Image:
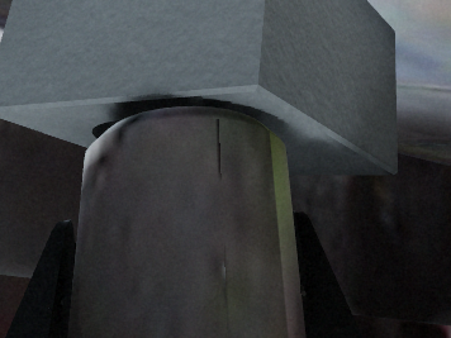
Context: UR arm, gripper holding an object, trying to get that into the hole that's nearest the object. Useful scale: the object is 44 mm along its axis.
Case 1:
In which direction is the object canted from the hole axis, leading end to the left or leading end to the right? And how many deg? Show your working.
Leading end at (185, 140)
20 mm back along its center line: (185, 310)
If it were straight, that would be at (163, 311)
The difference has a component of 21.8 px to the right
At about 8.65 px/mm, that's 21.8 / 8.65 = 2.5 mm
Its tail end leans asin(2.5 / 20) = 7° that way, so its leading end points to the left
Final answer: left, 7 degrees
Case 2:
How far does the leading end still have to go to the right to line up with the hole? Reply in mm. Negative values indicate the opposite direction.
0.5
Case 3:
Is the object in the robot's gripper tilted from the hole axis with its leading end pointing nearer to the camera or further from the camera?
further
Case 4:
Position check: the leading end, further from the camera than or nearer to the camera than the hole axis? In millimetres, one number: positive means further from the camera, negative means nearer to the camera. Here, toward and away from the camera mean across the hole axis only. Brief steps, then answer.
Leading end at (185, 140), hole at (188, 144)
Gap along the axis ≈ 2.9 mm
Pushed straight in, it lands at (188, 119)
Its miss has a component of 25.4 px nearer to the camera
Scale that way ≈ 1.53 px/mm
Offset = 25.4 / 1.53 = 16.6 mm
Final answer: -16.6
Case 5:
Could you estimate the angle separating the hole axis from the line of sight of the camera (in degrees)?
78 degrees
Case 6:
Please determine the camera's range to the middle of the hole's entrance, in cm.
10.3 cm
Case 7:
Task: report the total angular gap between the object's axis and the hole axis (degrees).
12 degrees
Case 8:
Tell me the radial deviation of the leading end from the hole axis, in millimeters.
16.5 mm
